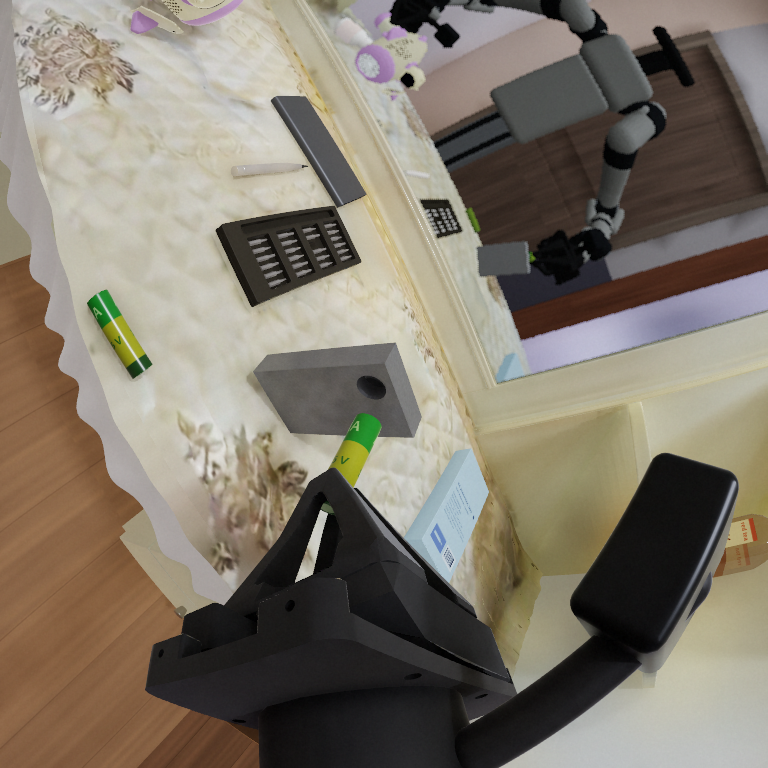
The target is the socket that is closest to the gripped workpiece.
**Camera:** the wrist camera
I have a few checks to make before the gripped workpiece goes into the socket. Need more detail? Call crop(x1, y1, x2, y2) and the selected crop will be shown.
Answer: crop(310, 360, 460, 510)
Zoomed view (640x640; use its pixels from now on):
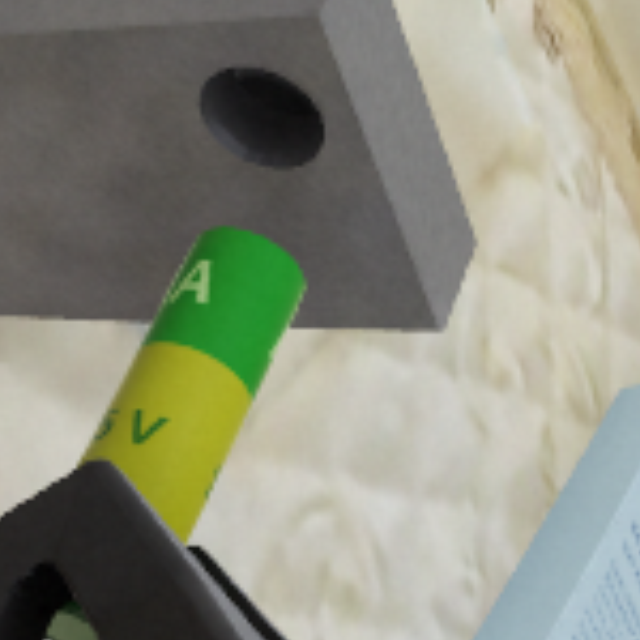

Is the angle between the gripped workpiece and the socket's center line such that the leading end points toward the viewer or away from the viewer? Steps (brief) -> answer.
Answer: If it were straight, the gripped workpiece would be seen about 52° from end-on
It's seen about 56° from end-on
Its rear end leans 56 - 52 = 4° away from the viewer, so its leading end points toward the viewer
Answer: toward

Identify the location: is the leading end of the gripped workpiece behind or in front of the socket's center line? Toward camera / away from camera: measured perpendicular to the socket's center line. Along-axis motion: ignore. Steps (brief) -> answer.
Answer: Leading end at [253, 259], socket at [261, 119]
Gap along the axis ≈ 22.6 mm
Pushed straight in, it lands at [316, 131]
Its miss has a component of 13.8 px toward the viewer
Scale that way ≈ 5.46 px/mm
Offset = 13.8 / 5.46 = 2.5 mm
Answer: in front
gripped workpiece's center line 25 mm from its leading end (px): [168, 431]
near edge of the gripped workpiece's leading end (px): [269, 228]
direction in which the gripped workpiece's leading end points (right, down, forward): [0.35, -0.69, 0.64]
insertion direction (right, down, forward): [0.32, -0.64, 0.70]
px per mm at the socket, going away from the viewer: 5.4
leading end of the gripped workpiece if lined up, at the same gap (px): [194, 244]
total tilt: 5°
